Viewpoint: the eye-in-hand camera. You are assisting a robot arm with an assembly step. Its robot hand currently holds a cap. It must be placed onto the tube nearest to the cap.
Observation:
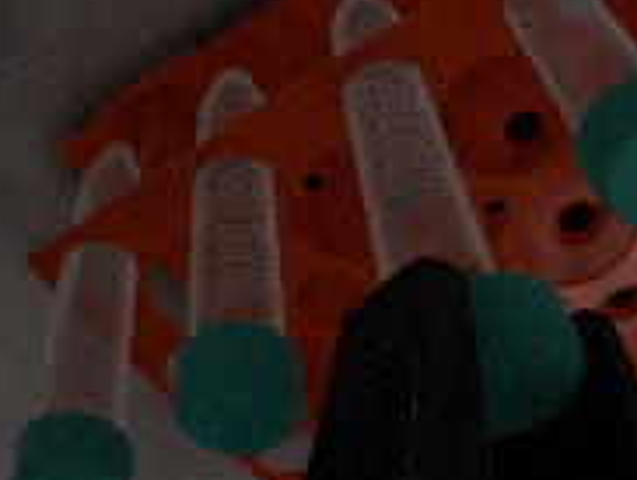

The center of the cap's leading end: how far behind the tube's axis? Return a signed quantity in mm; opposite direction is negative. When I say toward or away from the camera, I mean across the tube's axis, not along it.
-0.1

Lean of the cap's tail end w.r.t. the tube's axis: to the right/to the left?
right

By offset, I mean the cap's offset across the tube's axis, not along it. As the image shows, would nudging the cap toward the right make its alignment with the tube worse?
Yes

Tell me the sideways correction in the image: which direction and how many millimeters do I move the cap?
Left, 4.7 mm

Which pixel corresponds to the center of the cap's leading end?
[490, 333]

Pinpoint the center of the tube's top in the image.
[441, 291]

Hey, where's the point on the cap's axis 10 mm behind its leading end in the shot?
[513, 380]

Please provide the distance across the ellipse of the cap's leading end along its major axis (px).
155

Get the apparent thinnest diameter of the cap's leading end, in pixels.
111

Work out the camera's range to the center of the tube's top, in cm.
14.4 cm

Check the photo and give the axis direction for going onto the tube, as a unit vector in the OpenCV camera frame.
[-0.21, -0.54, 0.81]

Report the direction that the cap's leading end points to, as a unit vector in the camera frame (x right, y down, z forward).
[-0.30, -0.52, 0.80]

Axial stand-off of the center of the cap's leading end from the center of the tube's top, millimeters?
11.6 mm

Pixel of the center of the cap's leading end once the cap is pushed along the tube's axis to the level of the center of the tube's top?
[472, 281]
